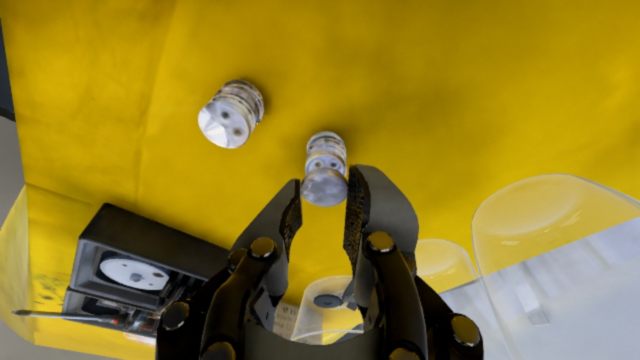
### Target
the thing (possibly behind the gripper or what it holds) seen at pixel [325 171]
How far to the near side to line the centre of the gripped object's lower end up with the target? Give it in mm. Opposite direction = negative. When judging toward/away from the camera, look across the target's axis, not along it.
-5.8
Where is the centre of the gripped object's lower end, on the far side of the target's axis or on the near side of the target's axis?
near side
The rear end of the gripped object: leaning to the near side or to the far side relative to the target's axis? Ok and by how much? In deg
2° to the far side
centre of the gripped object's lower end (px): (325,183)
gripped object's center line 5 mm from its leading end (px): (324,189)
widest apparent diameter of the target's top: 42 px
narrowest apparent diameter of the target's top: 32 px
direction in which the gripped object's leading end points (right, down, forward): [0.05, -0.69, 0.72]
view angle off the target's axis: 40°
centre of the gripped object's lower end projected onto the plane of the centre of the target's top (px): (325,164)
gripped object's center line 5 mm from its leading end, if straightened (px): (324,189)
